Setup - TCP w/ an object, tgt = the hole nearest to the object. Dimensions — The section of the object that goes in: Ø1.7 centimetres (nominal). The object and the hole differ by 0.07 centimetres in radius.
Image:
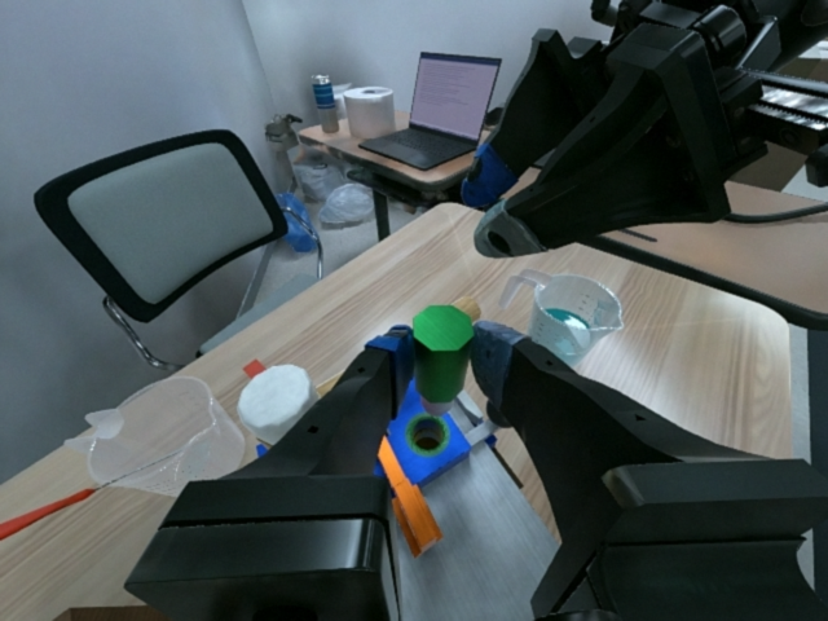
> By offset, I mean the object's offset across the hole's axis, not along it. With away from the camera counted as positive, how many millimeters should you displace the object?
-2.6 mm
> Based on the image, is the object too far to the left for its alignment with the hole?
No
